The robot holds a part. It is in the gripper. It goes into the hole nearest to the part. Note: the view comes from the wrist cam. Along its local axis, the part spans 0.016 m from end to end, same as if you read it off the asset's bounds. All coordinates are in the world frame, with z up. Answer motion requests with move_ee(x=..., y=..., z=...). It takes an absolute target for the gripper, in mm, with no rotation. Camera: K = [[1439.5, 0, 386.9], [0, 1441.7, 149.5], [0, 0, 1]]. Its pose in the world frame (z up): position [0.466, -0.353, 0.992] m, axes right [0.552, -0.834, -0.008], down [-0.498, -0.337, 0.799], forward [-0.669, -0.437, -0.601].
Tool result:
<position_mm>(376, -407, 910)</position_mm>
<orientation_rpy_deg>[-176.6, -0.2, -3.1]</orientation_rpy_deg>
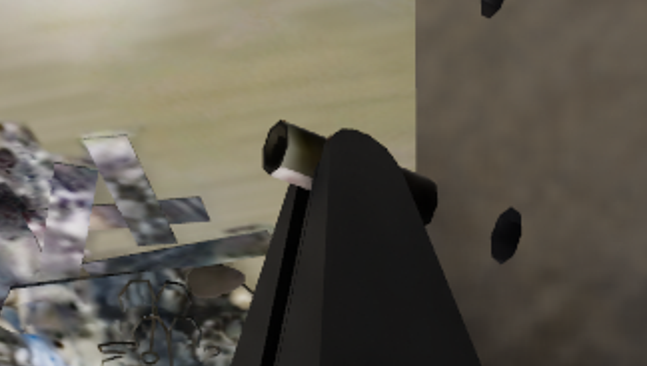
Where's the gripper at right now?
(376, -407, 910)
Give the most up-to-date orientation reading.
[-176.6, -0.2, -3.1]
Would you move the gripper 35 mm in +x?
move_ee(x=411, y=-407, z=910)
